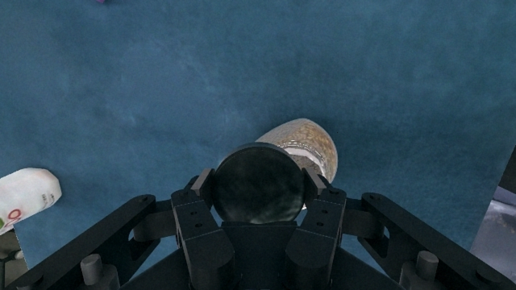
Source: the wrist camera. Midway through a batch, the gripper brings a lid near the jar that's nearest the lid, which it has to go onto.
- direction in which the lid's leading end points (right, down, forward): [-0.01, -0.23, 0.97]
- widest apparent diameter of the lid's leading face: 87 px
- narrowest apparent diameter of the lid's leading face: 81 px
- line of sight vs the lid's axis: 24°
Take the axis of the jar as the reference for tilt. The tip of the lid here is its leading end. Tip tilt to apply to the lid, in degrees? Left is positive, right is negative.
-6°
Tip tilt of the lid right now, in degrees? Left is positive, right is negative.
+6°
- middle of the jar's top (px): (292, 183)
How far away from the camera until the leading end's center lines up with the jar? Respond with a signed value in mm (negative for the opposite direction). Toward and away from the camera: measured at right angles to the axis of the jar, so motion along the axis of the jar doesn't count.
14
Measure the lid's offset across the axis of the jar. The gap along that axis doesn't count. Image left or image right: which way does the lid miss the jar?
Image left
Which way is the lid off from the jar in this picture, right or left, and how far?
Left, 27 mm
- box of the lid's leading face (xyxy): [214, 142, 301, 222]
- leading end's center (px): (258, 184)
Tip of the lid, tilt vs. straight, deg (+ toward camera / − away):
-4°
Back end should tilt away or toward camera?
away
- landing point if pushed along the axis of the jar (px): (261, 167)
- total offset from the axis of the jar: 30 mm
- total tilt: 7°
